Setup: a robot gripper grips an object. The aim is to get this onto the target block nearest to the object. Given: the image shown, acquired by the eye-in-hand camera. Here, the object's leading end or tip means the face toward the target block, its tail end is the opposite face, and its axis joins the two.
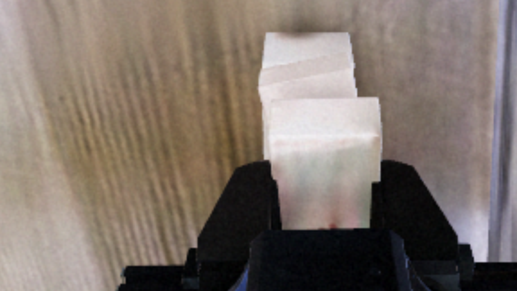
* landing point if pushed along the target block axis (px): [324, 149]
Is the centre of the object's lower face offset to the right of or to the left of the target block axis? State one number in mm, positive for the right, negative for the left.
0.7
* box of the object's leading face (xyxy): [270, 95, 378, 236]
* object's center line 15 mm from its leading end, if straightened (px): [328, 201]
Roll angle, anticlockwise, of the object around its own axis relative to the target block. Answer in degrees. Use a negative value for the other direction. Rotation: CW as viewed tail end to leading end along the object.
-10
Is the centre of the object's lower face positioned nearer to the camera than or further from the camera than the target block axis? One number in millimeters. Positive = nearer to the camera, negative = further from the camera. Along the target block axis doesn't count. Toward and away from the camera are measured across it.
4.4
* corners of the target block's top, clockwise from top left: [256, 87], [352, 68], [383, 229], [297, 243]
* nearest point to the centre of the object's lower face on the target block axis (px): [324, 186]
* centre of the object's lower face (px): [326, 173]
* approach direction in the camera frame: [0.04, -0.46, 0.89]
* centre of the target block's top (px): [323, 162]
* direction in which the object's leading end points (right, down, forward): [0.05, -0.68, 0.73]
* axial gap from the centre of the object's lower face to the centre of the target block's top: 14.5 mm
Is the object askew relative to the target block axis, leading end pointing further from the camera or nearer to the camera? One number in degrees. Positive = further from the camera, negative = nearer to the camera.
-16
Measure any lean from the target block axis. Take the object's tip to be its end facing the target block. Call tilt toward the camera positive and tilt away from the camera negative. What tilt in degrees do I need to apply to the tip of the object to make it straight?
-16°
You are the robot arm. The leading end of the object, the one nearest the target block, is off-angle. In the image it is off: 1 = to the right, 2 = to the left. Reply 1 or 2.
1
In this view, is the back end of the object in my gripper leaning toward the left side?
Yes
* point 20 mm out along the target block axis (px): [325, 196]
